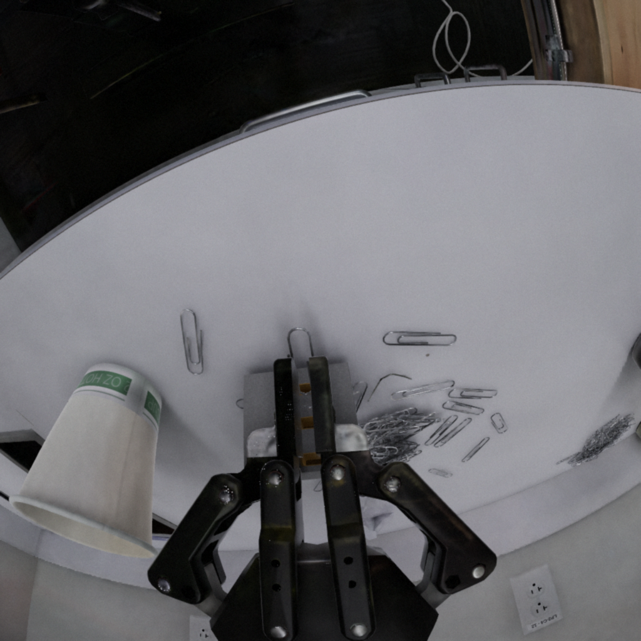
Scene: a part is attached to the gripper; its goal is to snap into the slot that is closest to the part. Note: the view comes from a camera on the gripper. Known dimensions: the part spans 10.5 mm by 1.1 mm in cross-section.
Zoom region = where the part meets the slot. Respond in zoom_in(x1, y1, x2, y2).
zoom_in(280, 360, 380, 460)
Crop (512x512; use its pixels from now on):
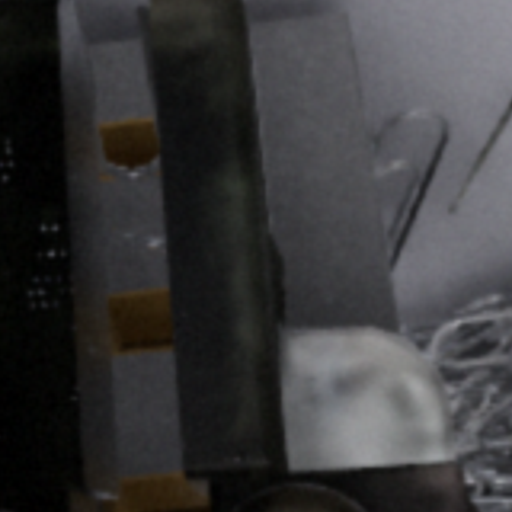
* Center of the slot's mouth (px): x=175, y=317
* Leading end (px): x=156, y=246
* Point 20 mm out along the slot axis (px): x=152, y=245
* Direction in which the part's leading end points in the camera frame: [0.09, 0.78, 0.62]
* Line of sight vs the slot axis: 20°
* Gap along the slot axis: 13 mm
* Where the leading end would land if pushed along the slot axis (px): x=171, y=292
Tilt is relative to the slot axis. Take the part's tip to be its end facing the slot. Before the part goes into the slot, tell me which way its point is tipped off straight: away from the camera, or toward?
Toward
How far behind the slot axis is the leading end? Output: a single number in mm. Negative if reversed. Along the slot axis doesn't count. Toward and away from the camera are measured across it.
3
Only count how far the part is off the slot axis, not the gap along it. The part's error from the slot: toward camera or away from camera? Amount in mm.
Away from camera, 3 mm.
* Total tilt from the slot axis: 15°
